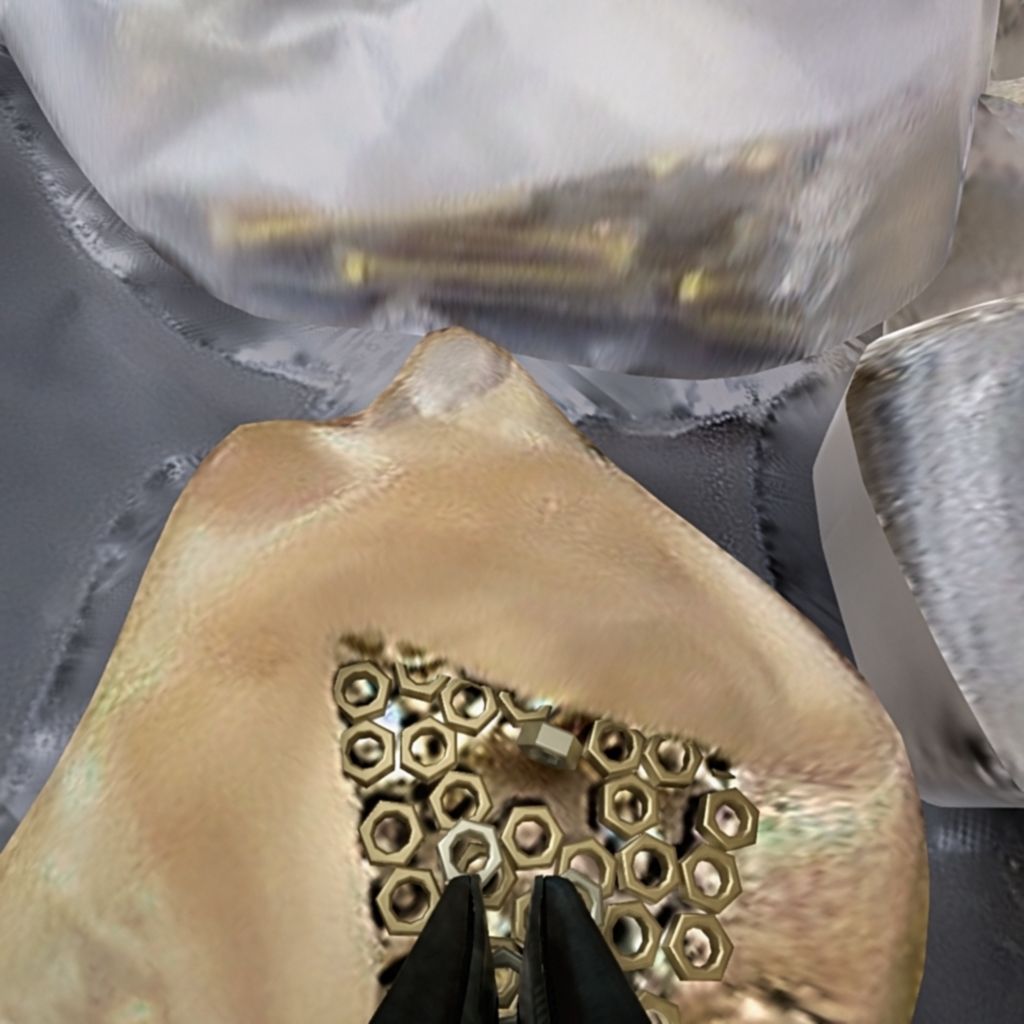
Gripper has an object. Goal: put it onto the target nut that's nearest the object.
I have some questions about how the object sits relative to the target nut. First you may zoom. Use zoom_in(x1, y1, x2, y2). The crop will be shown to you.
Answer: zoom_in(420, 894, 550, 1024)
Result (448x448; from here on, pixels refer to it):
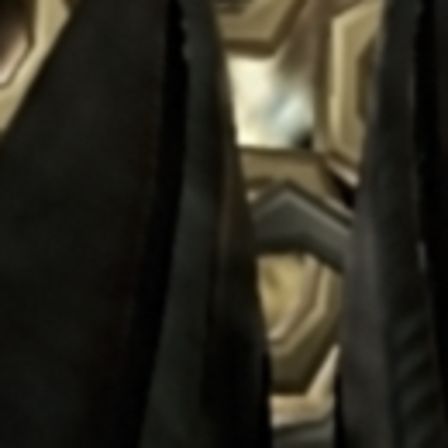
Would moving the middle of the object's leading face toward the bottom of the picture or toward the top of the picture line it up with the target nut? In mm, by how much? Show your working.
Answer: Leading end at [289, 328], target nut at [253, 267]
Gap along the axis ≈ 10.2 mm
Pushed straight on, it lands at [250, 323]
Its miss has a component of 55.5 px toward the bottom of the picture
Scale that way ≈ 31.58 px/mm
Offset = 55.5 / 31.58 = 1.8 mm
Final answer: Up, 1.8 mm
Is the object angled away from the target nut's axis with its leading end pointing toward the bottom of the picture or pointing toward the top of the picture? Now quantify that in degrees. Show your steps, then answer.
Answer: Leading end at [289, 328]
10 mm back along its center line: [287, 358]
If it were straight, that would be at [334, 334]
The difference has a component of 24.5 px toward the bottom of the picture
At about 38.51 px/mm, that's 24.5 / 38.51 = 0.6 mm
Its tail end leans asin(0.6 / 10) = 3° that way, so its leading end points toward the top of the picture
Final answer: Up, 3°
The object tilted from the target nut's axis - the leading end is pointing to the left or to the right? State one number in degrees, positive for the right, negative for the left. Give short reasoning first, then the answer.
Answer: Leading end at [289, 328]
10 mm back along its center line: [287, 358]
If it were straight, that would be at [334, 334]
The difference has a component of 46.4 px to the left
At about 33.02 px/mm, that's 46.4 / 33.02 = 1.4 mm
Its tail end leans asin(1.4 / 10) = 8° that way, so its leading end points to the right
Final answer: +8
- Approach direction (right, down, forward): [-0.14, 0.48, 0.87]
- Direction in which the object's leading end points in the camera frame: [0.00, 0.43, 0.91]
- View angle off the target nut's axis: 7°
